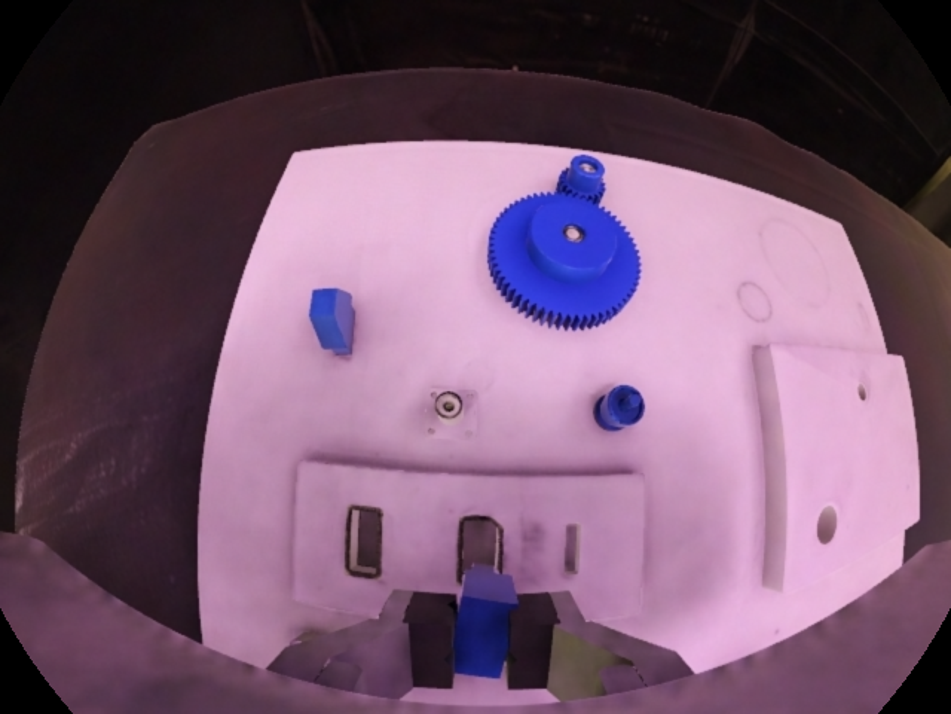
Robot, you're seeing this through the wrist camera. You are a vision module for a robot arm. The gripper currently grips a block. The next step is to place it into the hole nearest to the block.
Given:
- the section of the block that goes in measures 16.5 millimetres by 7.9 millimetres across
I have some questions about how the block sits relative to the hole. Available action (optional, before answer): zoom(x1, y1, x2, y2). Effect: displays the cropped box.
zoom(370, 460, 570, 660)
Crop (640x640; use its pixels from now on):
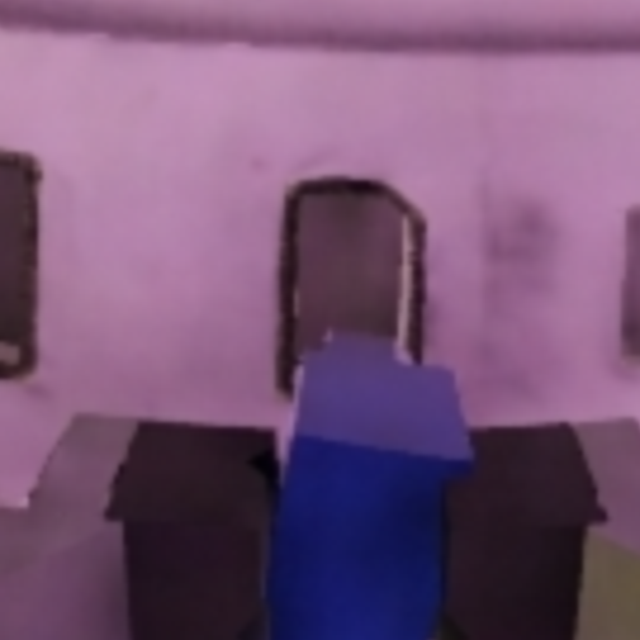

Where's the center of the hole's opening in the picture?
(351, 295)

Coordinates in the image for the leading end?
(356, 416)

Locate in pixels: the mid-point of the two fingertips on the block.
(355, 497)

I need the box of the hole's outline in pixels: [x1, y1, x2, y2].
[292, 194, 410, 391]

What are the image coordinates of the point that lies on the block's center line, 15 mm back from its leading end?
(355, 497)

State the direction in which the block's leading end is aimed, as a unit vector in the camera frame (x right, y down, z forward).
[0.02, 0.18, 0.98]

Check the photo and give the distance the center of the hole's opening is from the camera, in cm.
11.9 cm

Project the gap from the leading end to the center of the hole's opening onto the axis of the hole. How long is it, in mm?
Can't tell exactly from nearly end-on: probably 5 to 18 mm. A side view would settle it.

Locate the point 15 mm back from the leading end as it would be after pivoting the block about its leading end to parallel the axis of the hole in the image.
(361, 471)

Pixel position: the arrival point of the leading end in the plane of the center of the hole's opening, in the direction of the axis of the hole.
(352, 378)

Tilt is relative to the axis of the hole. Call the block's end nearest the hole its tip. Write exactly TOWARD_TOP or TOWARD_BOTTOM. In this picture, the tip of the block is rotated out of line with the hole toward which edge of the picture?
TOWARD_TOP

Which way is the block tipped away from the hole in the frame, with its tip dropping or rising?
rising

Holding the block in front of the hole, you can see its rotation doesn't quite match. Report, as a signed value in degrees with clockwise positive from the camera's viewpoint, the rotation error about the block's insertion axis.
+7 degrees

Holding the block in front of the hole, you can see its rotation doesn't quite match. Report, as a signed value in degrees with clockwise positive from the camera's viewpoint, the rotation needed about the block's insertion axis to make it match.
-7 degrees

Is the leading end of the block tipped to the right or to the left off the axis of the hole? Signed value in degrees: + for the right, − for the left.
2

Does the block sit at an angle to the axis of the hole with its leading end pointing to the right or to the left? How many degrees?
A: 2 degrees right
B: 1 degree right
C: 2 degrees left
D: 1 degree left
A

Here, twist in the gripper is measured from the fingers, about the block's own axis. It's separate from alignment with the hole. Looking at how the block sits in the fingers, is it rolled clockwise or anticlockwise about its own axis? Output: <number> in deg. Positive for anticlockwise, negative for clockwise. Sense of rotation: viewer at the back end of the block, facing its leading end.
-9

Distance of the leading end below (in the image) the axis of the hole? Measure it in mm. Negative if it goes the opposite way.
8.7

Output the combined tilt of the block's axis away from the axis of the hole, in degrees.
9 degrees
